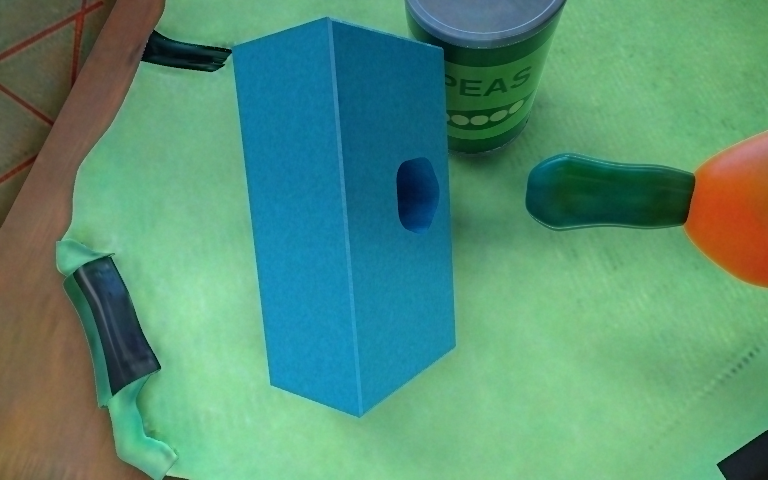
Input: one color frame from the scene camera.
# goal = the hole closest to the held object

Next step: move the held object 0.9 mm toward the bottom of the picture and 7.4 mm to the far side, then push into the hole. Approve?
No. That move goes the wrong way. Swing the held object's back end 4° toward the top of the picture and 11° to the near side, pivoting on its leading end. Shift the held object 0.9 mm toward the bottom of the picture and 7.4 mm to the near side. Then guide it straight in.
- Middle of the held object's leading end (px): (528, 189)
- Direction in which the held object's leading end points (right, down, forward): [-0.90, -0.11, 0.43]
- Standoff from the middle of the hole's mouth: 24.0 mm
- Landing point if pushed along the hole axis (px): (434, 190)
